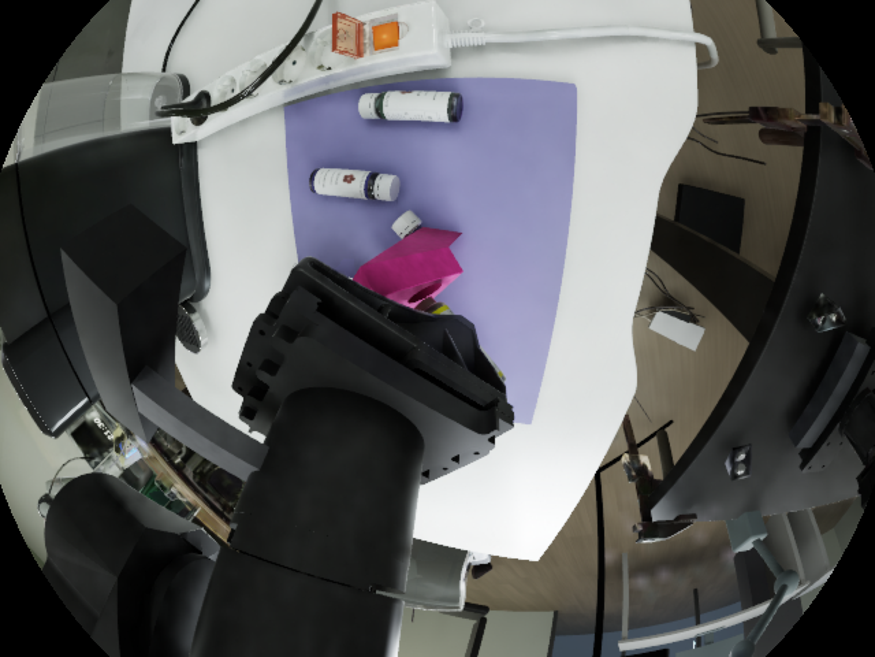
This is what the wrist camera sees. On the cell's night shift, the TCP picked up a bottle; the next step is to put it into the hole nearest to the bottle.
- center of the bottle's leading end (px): [422, 304]
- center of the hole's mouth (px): [424, 293]
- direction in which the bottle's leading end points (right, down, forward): [-0.62, -0.77, 0.16]
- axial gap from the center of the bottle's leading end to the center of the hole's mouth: 7 mm
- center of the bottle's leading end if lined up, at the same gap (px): [430, 302]
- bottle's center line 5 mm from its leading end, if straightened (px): [425, 311]
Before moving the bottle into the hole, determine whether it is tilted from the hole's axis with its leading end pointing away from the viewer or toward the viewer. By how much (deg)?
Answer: away, 3°
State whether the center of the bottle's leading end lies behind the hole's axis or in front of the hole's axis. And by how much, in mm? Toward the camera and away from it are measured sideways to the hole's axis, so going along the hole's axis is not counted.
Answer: Unclear from this view: probably between 20 mm in front and 3 mm in front. A closer look or another angle would help.
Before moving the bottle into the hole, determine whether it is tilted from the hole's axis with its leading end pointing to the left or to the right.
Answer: left
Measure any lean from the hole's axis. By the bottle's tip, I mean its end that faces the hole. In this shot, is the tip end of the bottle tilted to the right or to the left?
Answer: It's tilted to the left.
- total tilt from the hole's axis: 10°
